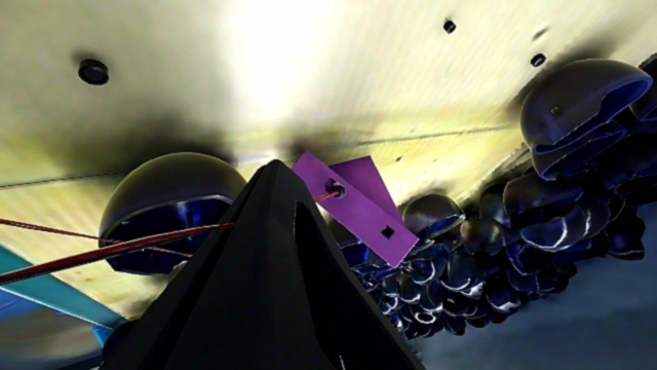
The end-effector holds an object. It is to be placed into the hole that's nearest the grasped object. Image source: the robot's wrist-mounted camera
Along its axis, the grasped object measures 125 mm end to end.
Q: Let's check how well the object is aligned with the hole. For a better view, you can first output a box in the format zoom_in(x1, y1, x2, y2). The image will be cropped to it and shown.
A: zoom_in(280, 130, 390, 240)
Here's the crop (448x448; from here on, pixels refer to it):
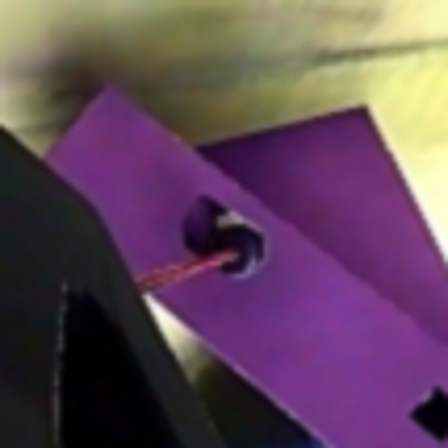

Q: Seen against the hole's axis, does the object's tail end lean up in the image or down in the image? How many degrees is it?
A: down, 14°

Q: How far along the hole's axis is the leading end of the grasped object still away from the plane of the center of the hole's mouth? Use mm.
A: 3.7 mm

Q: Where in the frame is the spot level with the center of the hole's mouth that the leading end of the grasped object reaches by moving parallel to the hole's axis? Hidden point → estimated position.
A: (248, 250)

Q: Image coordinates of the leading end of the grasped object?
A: (243, 245)

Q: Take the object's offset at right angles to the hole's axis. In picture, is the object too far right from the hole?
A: Yes

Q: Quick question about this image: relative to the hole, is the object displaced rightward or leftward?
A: It's displaced rightward.

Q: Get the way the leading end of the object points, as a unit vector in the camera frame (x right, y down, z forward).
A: [0.28, -0.05, 0.96]

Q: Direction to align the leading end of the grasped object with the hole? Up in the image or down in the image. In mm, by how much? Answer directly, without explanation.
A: up, 2.8 mm

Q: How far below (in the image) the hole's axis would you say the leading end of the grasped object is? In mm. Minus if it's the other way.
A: 2.8

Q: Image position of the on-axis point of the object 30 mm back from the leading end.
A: (162, 267)

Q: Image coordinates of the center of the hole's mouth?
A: (207, 229)
